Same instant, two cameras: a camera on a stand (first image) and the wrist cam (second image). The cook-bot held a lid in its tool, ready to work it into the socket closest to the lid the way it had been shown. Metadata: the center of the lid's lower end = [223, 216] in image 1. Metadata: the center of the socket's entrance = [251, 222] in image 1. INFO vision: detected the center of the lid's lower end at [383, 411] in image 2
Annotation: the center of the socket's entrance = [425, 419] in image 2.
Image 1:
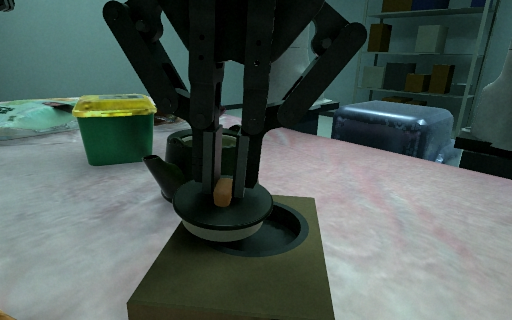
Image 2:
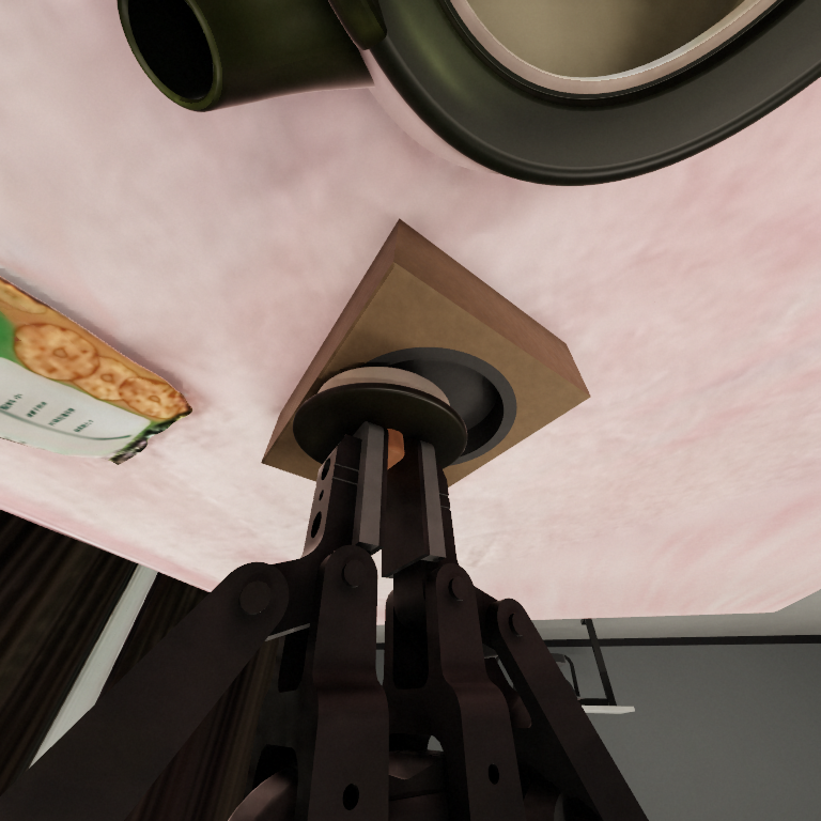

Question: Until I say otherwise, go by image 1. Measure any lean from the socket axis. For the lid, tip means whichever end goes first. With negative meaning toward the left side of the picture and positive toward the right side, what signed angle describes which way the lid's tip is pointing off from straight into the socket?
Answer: -3°
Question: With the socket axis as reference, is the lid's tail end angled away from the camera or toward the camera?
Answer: Toward
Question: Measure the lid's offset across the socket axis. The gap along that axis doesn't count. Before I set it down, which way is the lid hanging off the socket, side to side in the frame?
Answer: Left
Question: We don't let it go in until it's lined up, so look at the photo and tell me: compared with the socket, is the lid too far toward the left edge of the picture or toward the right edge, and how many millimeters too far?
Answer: Toward the left edge, 18 mm
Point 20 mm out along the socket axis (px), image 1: [252, 193]
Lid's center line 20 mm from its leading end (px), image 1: [224, 187]
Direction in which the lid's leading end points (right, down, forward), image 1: [-0.08, 0.91, 0.40]
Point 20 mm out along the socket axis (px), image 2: [425, 461]
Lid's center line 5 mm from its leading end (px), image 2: [382, 423]
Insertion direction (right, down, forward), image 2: [0.03, -0.74, 0.68]
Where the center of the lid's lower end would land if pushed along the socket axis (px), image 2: [384, 403]
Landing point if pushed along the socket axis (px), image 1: [223, 222]
